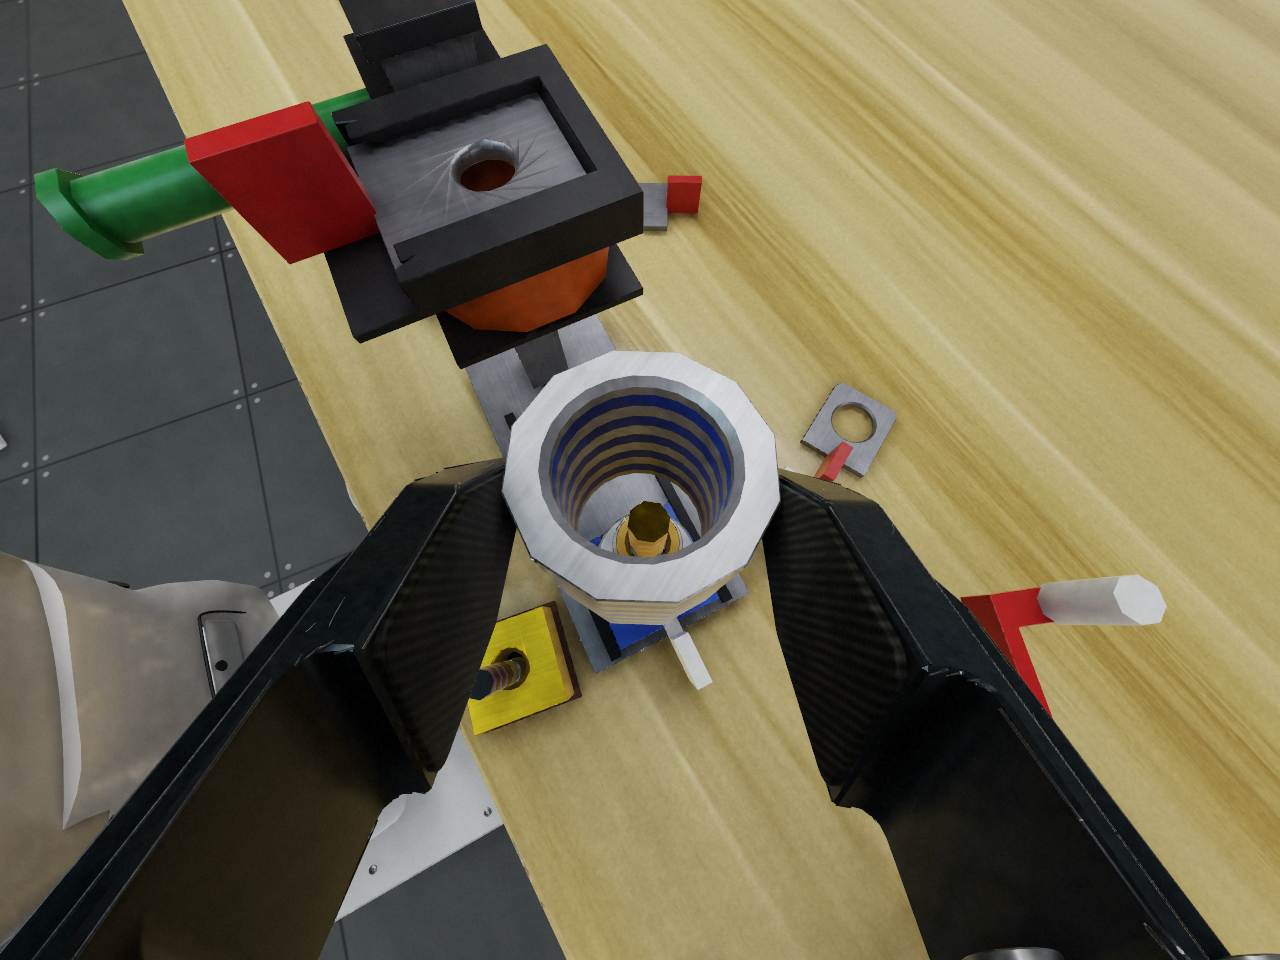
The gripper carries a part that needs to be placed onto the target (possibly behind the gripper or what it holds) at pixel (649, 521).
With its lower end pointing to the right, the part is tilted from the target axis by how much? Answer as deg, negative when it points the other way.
-1
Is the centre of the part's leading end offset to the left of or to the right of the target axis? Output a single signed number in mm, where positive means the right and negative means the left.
-3
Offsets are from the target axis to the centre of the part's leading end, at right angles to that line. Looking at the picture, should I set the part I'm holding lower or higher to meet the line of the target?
higher
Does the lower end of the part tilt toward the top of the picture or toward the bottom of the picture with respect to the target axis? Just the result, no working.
Down
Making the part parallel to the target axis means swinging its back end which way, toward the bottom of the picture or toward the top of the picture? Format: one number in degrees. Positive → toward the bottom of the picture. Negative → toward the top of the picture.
+4
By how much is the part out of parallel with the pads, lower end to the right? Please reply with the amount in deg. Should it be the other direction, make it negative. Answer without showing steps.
+1
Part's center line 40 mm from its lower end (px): (641, 471)
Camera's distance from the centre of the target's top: 12.4 cm
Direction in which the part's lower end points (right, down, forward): [-0.01, 0.38, 0.93]
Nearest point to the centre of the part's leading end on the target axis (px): (649, 516)
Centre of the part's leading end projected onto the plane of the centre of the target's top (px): (639, 536)
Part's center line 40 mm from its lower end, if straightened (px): (638, 487)
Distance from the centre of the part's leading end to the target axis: 5 mm
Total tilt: 5 degrees
